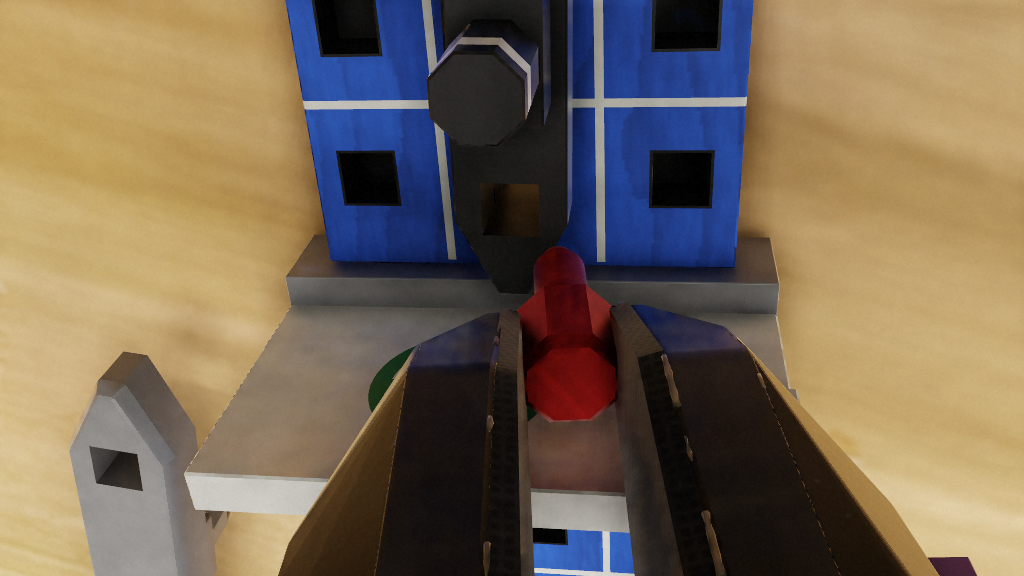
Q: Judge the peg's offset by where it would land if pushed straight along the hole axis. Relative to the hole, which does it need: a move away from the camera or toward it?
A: toward
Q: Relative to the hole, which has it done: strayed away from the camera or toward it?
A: away
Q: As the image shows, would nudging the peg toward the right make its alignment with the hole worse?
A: Yes
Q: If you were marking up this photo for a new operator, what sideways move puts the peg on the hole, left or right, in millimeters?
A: Left, 8 mm
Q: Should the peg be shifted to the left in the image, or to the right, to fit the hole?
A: It should be shifted to the left.
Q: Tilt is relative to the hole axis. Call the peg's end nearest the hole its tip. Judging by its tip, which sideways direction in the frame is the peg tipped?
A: Left
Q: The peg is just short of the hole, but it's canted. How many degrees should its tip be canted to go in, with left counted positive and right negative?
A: -8°
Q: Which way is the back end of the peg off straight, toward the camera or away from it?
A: Toward the camera, by 3°.
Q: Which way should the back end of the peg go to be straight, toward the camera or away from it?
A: Away from the camera, by 3°.
